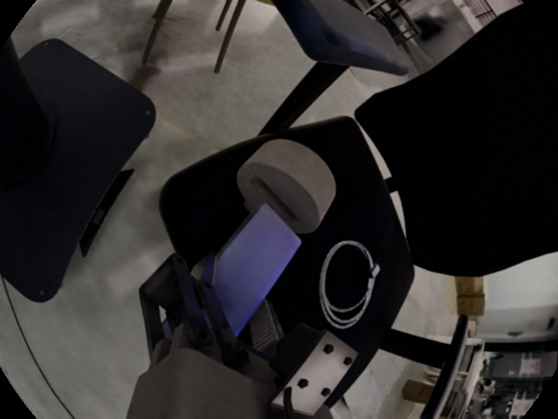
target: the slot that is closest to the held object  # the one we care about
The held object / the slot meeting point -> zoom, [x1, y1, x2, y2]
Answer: [160, 130, 400, 370]
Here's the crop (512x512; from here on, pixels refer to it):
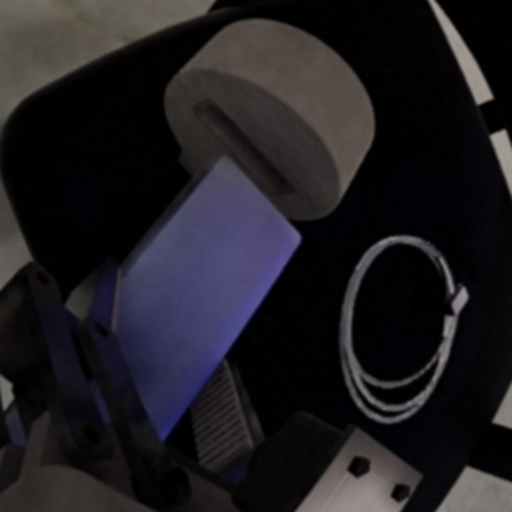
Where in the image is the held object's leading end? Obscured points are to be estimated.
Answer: [258, 197]
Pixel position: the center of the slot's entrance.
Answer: [246, 153]
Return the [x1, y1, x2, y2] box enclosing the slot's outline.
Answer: [194, 102, 297, 197]
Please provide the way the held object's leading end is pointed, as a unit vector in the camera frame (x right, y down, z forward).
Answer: [0.54, -0.69, 0.48]
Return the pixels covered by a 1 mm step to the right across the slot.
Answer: 2.1
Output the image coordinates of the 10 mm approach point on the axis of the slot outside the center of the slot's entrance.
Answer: [235, 167]
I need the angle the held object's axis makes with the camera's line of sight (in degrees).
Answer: 64
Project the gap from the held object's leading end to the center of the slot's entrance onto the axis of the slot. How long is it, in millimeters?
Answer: 17 mm
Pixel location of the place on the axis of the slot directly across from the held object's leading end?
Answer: [227, 178]
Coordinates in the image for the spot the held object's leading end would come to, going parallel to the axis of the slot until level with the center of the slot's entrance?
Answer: [277, 170]
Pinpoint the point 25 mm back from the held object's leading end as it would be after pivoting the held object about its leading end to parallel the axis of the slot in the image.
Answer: [229, 239]
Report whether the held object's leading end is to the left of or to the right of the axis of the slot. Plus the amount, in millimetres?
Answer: 17 mm right
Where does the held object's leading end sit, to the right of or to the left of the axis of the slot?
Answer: right
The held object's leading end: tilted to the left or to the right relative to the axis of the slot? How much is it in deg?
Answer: 2° right
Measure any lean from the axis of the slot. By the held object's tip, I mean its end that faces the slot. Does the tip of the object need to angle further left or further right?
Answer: Further left
